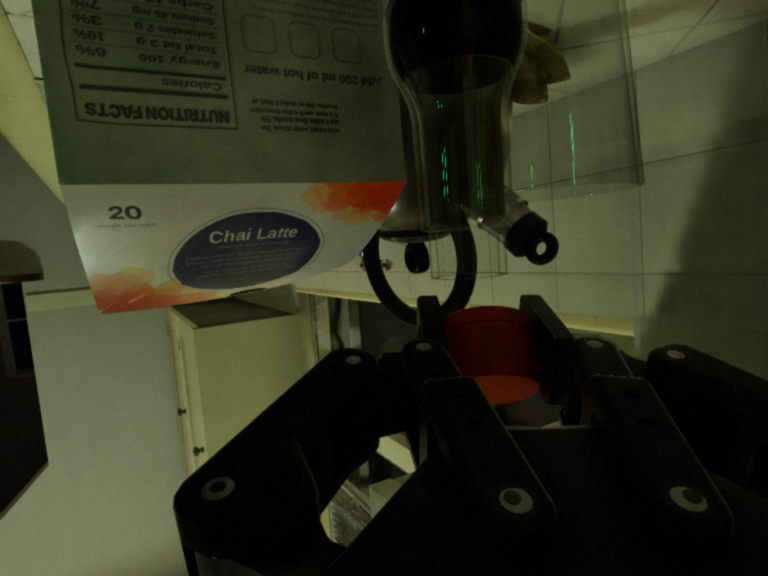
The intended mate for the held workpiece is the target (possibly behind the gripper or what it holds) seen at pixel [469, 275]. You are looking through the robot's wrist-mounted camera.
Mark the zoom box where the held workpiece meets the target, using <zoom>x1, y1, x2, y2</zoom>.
<zoom>370, 230, 580, 440</zoom>
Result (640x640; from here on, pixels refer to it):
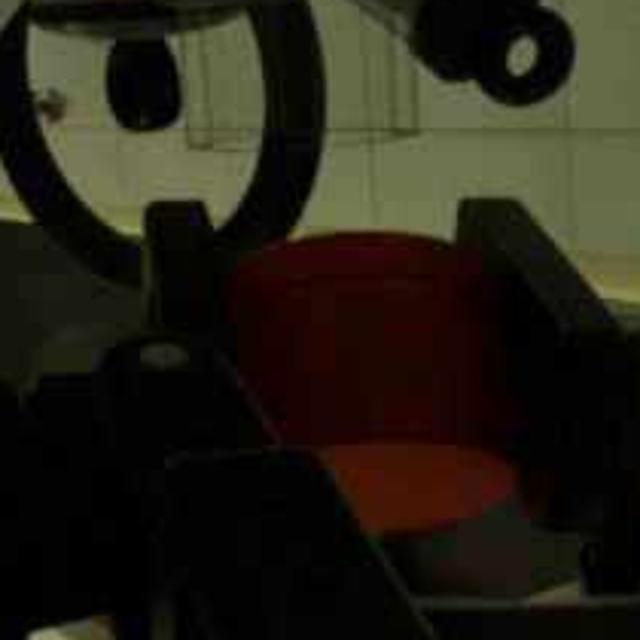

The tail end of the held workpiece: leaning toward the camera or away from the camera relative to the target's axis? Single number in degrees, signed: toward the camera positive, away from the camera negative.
35

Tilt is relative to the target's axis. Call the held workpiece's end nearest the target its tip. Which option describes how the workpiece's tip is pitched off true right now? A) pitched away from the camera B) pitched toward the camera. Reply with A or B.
A

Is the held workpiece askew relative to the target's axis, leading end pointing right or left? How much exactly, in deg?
left, 3 degrees

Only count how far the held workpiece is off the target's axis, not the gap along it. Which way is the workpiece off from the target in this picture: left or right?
right

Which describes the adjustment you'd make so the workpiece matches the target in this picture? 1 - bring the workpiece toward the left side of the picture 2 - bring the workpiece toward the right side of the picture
1

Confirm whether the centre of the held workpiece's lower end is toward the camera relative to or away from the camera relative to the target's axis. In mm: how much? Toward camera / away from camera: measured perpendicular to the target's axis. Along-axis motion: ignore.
Unclear from this view: probably between 13.0 mm toward and 6.0 mm away. I'd look again from closer, or from another side.
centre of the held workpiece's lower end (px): (343, 295)
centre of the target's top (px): (301, 139)
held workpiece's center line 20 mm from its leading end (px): (364, 468)
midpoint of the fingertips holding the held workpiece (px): (325, 275)
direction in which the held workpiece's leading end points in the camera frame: [-0.01, -0.86, 0.51]
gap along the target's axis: 17.3 mm
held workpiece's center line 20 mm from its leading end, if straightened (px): (354, 470)
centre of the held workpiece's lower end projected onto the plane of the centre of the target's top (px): (334, 140)
